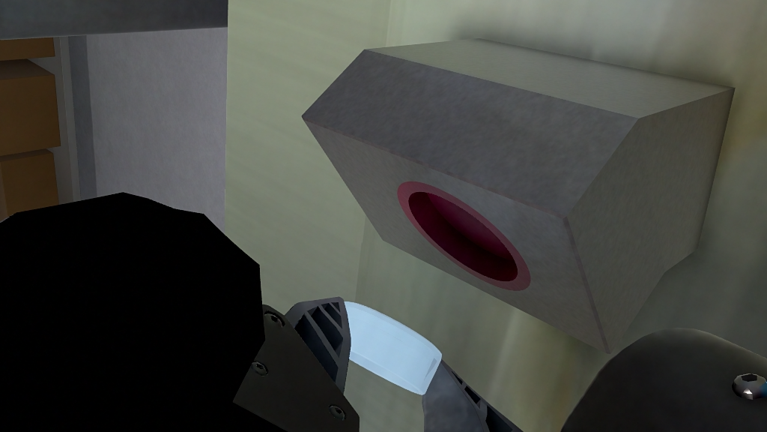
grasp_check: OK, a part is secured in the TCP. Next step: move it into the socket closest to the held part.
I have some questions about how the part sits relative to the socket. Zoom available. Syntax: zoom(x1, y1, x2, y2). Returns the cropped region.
zoom(270, 110, 590, 430)
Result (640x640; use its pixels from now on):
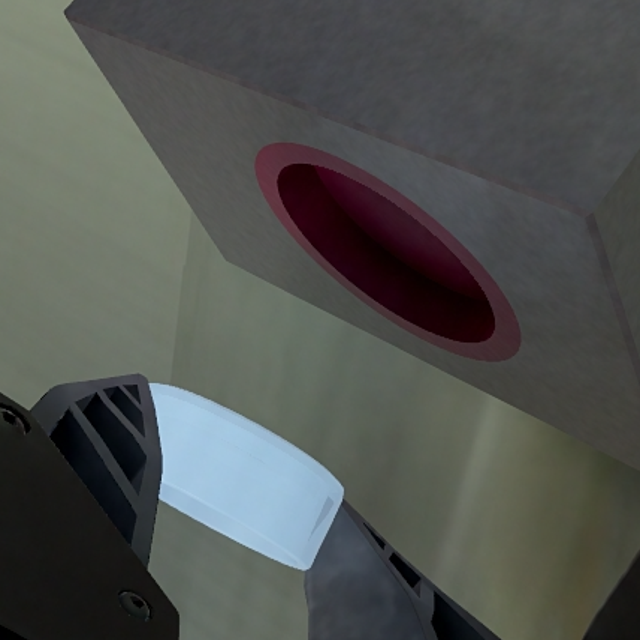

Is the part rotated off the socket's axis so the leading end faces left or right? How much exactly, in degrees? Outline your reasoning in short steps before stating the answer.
Leading end at [245, 434]
10 mm back along its center line: [212, 498]
If it were straight, that would be at [201, 490]
The difference has a component of 13.1 px right
At about 7.21 px/mm, that's 13.1 / 7.21 = 1.8 mm
Its rear end leans asin(1.8 / 10) = 10° that way, so its leading end points left
=> Left, 10°

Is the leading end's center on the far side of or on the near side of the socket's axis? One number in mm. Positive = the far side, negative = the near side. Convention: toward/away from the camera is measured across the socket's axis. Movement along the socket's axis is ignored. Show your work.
Leading end at [245, 434], socket at [382, 255]
Gap along the axis ≈ 28.0 mm
Pushed straight in, it lands at [361, 286]
Its miss has a component of 37.0 px to the far side
Scale that way ≈ 2.27 px/mm
Offset = 37.0 / 2.27 = 16.3 mm
=> 16.3

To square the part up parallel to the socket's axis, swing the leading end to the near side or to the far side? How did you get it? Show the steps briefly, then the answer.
If it were straight, the part would be seen about 80° from end-on
It's seen about 82° from end-on
Its rear end leans 82 - 80 = 2° to the far side, so its leading end points to the near side
=> Far side

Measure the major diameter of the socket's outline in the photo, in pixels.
267 px

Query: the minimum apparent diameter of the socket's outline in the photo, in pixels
89 px

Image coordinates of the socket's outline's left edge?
[278, 174]

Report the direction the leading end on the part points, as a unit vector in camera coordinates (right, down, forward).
[0.47, -0.84, 0.27]
